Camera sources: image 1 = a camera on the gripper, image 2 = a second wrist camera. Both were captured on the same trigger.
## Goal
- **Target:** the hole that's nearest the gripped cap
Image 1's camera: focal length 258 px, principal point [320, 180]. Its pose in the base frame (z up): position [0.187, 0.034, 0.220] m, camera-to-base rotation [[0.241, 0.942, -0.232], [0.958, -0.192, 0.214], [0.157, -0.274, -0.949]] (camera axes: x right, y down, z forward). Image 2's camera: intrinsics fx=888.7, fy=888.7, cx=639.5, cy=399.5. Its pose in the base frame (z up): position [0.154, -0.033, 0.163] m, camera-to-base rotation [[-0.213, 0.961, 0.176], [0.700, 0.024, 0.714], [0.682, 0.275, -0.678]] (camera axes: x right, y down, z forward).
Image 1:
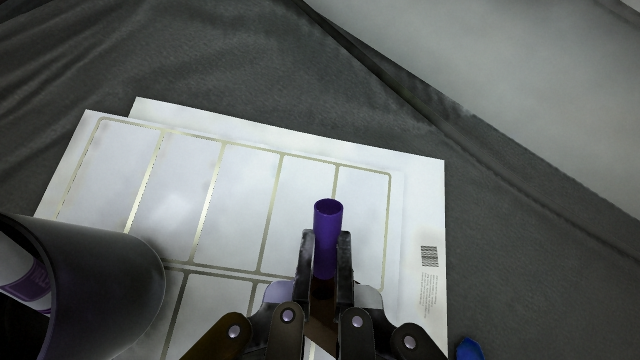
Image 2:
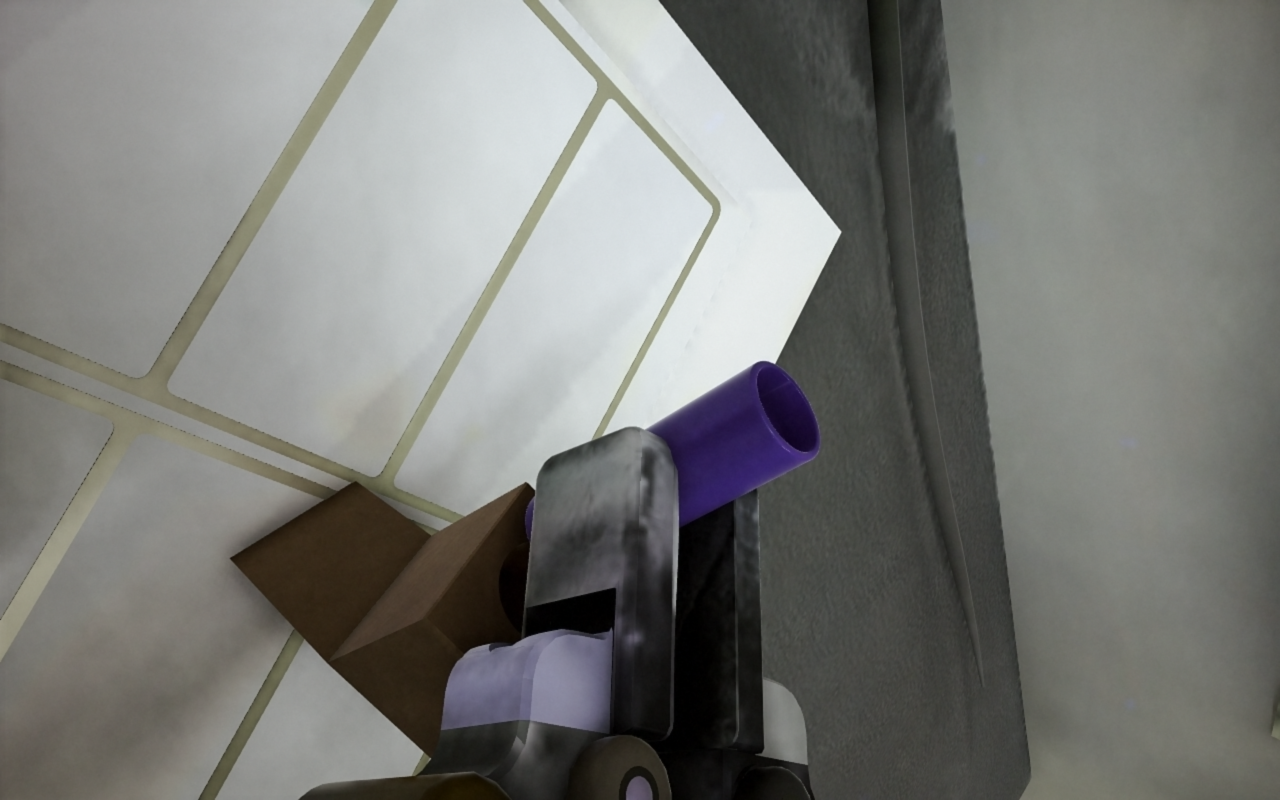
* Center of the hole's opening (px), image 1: [322, 286]
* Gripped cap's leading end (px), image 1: [324, 269]
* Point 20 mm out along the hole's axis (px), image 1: [322, 263]
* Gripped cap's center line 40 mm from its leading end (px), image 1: [328, 213]
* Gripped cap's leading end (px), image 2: [561, 534]
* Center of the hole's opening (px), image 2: [542, 591]
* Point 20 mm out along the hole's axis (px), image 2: [628, 555]
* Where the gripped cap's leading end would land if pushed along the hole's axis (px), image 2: [546, 541]
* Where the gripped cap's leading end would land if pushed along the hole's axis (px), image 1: [324, 273]
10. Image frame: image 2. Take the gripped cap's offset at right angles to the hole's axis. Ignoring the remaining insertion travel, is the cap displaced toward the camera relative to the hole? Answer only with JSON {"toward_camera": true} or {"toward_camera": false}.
{"toward_camera": false}
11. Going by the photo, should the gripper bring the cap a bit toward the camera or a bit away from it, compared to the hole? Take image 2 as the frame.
A bit toward the camera, 4.6 mm.
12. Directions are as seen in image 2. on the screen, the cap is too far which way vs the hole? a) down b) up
b
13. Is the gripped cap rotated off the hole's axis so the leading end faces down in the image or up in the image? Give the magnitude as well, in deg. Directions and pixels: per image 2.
Down, 3°
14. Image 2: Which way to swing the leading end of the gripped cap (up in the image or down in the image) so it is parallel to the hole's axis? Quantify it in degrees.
Up, 3°
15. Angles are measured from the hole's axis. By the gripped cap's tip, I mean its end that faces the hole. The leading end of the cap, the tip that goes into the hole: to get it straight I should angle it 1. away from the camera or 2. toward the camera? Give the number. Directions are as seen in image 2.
1
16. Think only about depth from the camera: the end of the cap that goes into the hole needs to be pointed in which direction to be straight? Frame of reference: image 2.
Away from the camera
